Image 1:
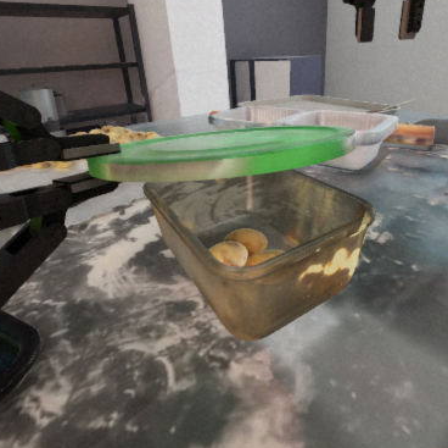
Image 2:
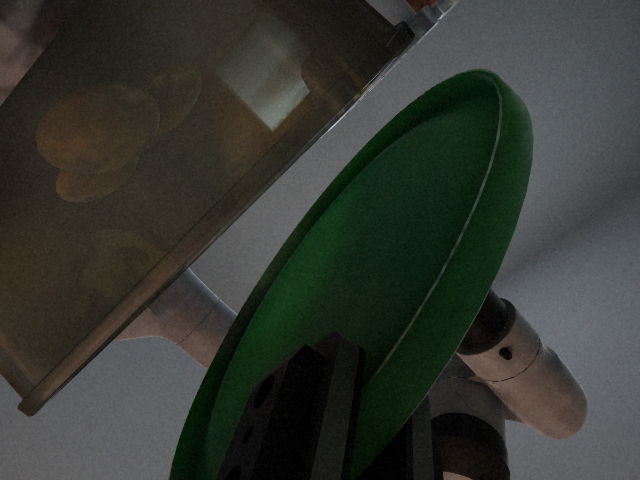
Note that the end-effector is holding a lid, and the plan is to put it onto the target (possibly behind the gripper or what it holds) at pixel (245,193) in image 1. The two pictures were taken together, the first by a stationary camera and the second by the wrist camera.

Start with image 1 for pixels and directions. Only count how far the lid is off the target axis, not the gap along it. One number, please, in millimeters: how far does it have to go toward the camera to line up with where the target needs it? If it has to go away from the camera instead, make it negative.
+4 mm
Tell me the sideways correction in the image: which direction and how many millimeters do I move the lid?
Right, 13 mm
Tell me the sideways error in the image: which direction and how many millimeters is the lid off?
Left, 13 mm
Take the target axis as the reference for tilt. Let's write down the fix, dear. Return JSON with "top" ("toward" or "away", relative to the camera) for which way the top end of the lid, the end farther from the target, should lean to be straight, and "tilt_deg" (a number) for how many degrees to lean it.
{"top": "toward", "tilt_deg": 9}
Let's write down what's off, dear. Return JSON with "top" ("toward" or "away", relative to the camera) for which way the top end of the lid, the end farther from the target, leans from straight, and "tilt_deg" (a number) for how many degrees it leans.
{"top": "away", "tilt_deg": 9}
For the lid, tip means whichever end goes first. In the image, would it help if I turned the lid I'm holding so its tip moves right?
No
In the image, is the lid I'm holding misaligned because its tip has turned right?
Yes
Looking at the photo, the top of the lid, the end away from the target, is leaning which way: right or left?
left
